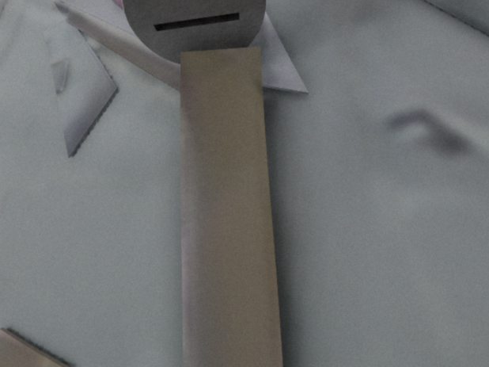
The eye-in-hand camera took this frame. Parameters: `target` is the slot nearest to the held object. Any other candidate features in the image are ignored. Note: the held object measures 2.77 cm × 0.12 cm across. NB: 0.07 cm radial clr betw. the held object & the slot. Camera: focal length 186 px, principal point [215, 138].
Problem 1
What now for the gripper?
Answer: Tilt the held object's tail end 7.3 degrees closer to the camera, pivoting on its leading end. Move the held object 8 mm left and 4 mm closer to the camera. Then push it straight in.
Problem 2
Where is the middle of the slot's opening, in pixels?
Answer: [196, 22]
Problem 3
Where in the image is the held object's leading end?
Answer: [219, 49]
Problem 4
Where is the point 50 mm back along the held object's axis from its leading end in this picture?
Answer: [226, 199]
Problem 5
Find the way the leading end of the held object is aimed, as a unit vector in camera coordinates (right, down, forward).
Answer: [-0.04, -0.98, 0.17]
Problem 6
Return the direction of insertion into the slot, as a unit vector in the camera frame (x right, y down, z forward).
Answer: [-0.04, -0.95, 0.30]
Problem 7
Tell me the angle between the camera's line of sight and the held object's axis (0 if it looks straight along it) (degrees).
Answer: 54.5 degrees
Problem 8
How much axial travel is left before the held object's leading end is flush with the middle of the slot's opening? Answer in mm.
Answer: 8 mm
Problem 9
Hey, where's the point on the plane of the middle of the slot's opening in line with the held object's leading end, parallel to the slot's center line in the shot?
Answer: [218, 31]
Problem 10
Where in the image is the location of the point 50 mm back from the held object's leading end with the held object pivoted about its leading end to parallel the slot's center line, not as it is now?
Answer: [227, 201]
